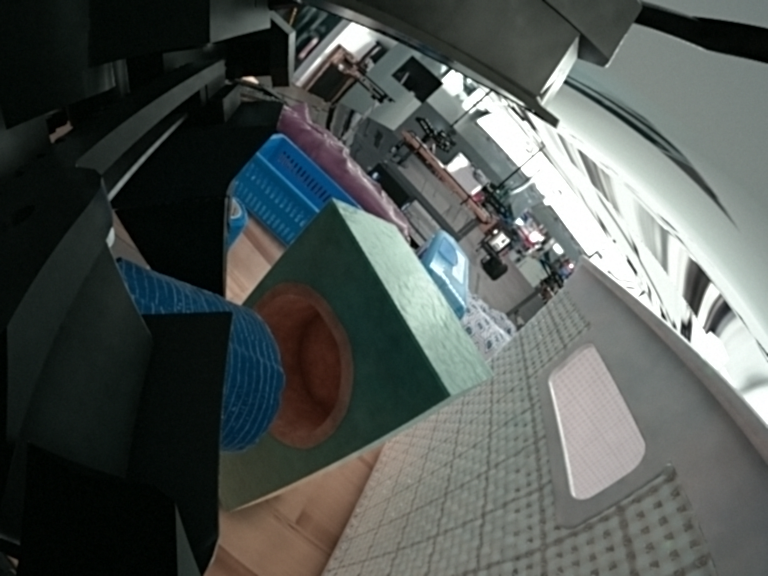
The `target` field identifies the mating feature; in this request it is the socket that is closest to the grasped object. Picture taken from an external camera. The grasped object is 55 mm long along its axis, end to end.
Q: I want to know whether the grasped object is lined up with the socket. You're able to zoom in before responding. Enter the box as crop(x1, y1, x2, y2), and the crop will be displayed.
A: crop(160, 240, 430, 510)
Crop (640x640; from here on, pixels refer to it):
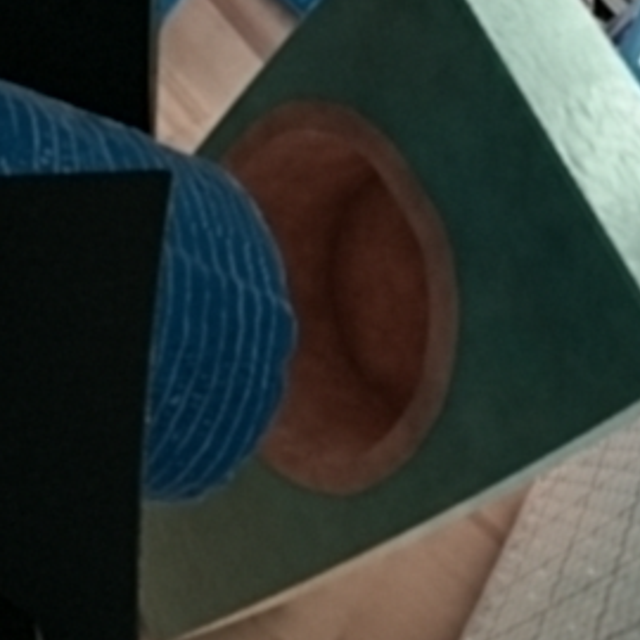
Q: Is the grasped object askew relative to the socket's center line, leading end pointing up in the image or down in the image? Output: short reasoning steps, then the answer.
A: Leading end at (187, 337)
10 mm back along its center line: (129, 325)
If it were straight, that would be at (127, 343)
The difference has a component of 18.0 px up in the image
At about 7.46 px/mm, that's 18.0 / 7.46 = 2.4 mm
Its back end leans asin(2.4 / 10) = 14° that way, so its leading end points down in the image
Final answer: down
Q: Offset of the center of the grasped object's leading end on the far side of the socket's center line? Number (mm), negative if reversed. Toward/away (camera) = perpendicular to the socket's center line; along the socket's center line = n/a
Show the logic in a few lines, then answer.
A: Leading end at (187, 337), socket at (300, 297)
Gap along the axis ≈ 24.1 mm
Pushed straight in, it lands at (312, 324)
Its miss has a component of 8.4 px closer to the camera
Scale that way ≈ 4.01 px/mm
Offset = 8.4 / 4.01 = 2.1 mm
Final answer: -2.1
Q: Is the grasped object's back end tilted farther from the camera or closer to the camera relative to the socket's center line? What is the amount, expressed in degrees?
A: 4° closer
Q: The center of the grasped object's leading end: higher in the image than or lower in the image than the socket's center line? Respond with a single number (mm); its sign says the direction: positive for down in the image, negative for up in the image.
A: 4.6
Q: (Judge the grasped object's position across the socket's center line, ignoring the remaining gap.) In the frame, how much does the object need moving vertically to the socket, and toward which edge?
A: 4.6 mm, toward the top edge
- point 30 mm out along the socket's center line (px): (141, 308)
